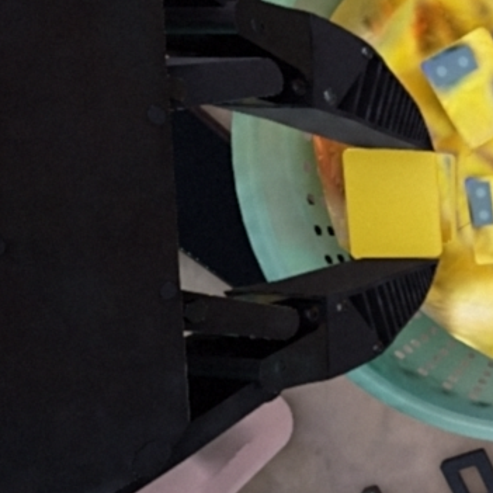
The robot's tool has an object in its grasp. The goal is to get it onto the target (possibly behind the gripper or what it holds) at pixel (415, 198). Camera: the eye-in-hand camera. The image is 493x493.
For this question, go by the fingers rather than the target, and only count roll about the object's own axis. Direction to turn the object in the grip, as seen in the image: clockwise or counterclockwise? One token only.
clockwise
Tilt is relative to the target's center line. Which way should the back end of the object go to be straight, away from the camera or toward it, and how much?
Away from the camera, 9 degrees.
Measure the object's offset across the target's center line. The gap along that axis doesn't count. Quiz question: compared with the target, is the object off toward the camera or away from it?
Toward it
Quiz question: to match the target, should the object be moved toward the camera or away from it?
Away from it
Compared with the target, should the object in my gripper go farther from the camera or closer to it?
It should go farther from the camera.
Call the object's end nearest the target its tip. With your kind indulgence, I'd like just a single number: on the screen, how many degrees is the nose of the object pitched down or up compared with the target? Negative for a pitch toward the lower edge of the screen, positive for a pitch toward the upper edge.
-4°
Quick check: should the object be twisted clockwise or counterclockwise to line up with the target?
clockwise
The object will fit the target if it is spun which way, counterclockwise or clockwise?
clockwise
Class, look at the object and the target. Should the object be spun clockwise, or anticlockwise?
clockwise
